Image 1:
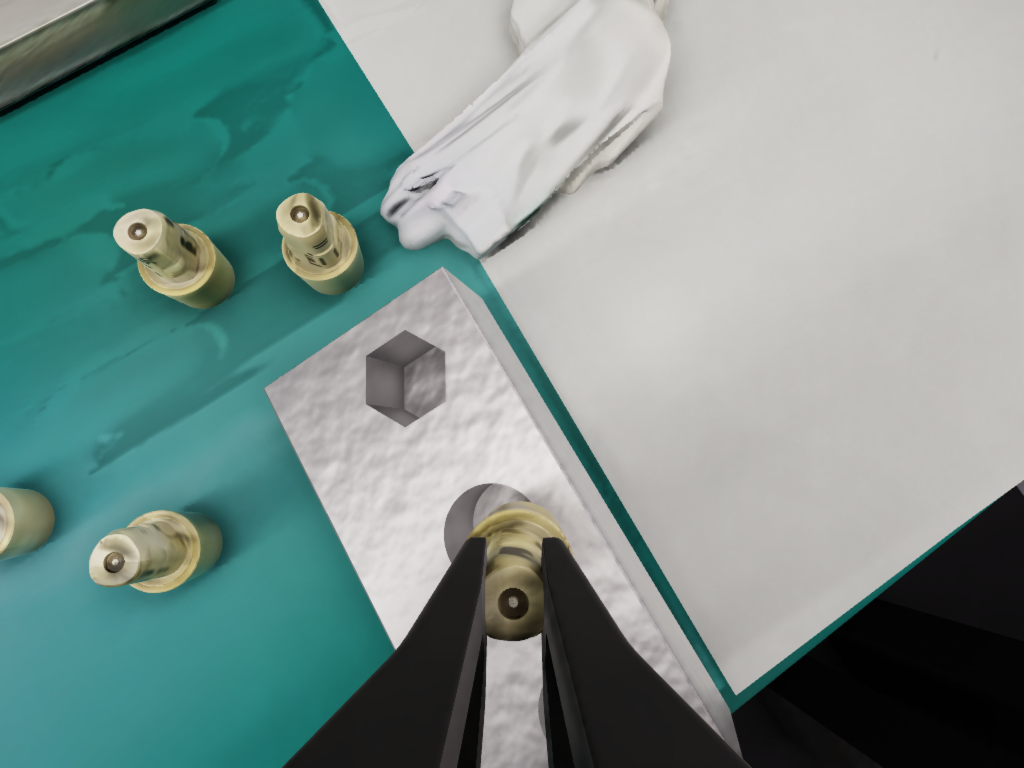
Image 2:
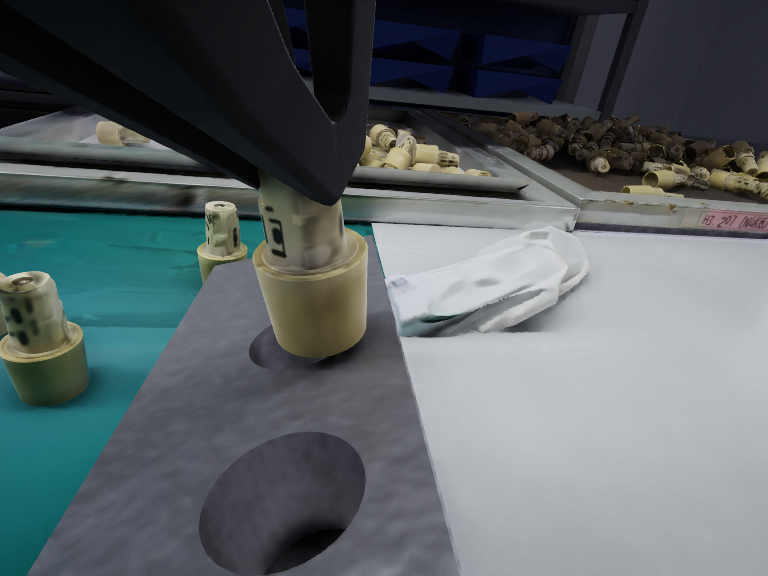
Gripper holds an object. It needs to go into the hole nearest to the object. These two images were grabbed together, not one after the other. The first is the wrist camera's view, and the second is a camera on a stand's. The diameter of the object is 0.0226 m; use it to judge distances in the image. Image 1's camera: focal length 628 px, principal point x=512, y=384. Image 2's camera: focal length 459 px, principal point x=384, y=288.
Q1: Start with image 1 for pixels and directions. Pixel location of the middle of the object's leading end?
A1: x=520, y=545
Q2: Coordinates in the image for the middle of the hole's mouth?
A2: x=493, y=536
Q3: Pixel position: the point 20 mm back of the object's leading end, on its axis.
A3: x=517, y=569
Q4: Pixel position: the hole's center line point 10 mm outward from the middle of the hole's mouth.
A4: x=481, y=543
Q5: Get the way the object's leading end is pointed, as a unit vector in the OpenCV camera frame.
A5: [0.05, 0.03, 1.00]
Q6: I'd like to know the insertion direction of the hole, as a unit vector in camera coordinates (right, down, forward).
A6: [0.23, 0.09, 0.97]
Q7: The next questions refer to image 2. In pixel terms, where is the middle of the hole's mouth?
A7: x=301, y=337
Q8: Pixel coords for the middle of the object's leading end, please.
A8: x=321, y=327
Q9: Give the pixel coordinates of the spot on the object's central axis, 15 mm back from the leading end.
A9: x=313, y=268
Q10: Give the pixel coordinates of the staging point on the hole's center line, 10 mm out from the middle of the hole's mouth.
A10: x=290, y=299
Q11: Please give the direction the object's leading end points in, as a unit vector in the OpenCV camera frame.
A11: [0.03, 0.84, 0.55]
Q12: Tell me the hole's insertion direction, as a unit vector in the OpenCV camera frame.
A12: [0.17, 0.89, 0.43]
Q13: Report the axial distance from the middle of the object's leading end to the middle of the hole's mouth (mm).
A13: 4.1
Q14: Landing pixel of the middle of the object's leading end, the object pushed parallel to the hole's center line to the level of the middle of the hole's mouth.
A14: x=325, y=343
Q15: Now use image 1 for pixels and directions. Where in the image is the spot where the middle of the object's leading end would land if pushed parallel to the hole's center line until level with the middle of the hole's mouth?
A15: x=524, y=542
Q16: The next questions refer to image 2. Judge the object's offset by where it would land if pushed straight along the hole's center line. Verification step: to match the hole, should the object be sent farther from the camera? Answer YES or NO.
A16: YES
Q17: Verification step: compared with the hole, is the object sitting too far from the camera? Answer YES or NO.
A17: NO
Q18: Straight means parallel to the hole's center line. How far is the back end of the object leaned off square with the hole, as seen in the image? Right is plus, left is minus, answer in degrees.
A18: 5.3°
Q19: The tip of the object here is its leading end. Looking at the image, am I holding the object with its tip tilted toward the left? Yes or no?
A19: Yes
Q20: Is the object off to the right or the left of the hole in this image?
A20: The right
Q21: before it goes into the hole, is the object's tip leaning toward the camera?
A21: no
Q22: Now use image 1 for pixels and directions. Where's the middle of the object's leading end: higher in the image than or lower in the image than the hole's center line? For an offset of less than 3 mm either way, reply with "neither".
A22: neither
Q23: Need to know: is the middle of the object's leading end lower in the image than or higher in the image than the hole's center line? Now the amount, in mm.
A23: 1.2 mm lower
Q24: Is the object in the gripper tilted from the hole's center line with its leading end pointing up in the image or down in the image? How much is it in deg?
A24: 3.6° up
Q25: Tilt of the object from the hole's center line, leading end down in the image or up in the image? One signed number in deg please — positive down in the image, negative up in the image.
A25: -3.6
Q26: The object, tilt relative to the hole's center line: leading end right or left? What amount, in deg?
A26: 10.1° left
